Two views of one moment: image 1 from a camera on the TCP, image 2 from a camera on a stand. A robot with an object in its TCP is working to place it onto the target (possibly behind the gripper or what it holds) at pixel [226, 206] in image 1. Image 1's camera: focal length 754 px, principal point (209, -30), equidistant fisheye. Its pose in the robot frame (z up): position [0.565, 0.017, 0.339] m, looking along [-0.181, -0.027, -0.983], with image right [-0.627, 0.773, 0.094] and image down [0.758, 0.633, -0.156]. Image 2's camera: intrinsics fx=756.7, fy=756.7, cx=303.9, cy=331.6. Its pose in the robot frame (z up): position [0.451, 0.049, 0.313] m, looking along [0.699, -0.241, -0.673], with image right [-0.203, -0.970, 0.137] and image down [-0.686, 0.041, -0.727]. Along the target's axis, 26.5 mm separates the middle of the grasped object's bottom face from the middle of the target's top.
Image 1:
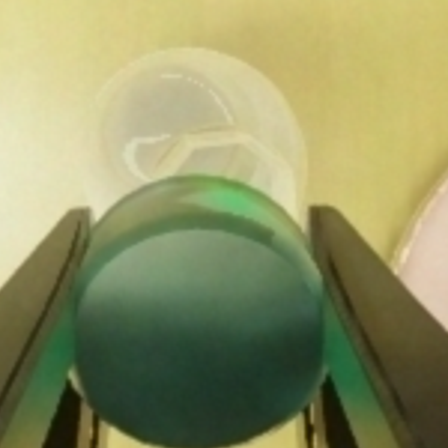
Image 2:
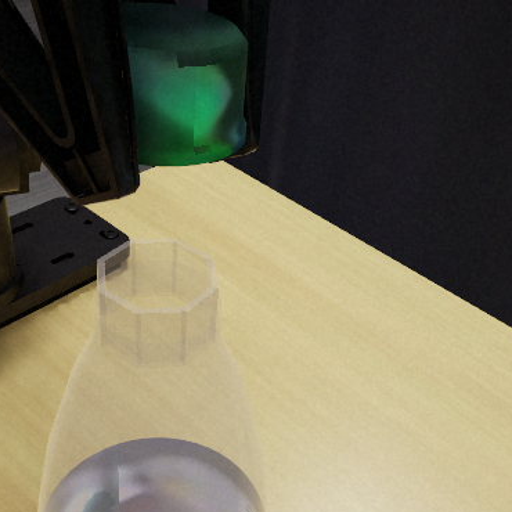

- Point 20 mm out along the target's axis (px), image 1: (242, 227)
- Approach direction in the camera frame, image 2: [-0.14, 0.73, 0.67]
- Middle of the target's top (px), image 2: (158, 273)
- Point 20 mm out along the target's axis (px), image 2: (158, 188)

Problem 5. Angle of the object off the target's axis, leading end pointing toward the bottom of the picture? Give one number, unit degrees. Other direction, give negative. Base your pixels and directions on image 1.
-4

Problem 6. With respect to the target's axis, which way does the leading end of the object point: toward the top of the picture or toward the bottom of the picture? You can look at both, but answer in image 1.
Up
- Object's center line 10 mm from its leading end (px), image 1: (197, 319)

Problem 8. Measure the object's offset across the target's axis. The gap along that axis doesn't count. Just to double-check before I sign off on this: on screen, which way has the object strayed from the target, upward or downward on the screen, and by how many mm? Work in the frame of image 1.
Downward, 7.3 mm

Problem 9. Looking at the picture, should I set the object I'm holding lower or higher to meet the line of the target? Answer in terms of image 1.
higher
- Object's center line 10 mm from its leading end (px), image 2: (160, 75)
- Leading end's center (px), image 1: (196, 291)
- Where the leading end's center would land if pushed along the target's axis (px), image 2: (158, 243)
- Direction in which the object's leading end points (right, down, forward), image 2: [-0.12, 0.79, 0.60]

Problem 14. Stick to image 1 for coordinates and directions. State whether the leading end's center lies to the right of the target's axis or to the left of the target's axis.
Left

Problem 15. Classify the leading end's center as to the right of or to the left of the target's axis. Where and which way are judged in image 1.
Left
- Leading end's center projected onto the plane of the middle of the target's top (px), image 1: (183, 249)
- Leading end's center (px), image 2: (159, 128)

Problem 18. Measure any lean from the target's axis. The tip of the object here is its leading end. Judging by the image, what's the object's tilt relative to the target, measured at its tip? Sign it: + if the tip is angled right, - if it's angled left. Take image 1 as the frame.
4°

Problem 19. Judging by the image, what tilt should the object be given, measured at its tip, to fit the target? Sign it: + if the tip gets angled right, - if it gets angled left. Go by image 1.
-4°
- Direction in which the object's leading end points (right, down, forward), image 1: [-0.03, 0.08, 1.00]
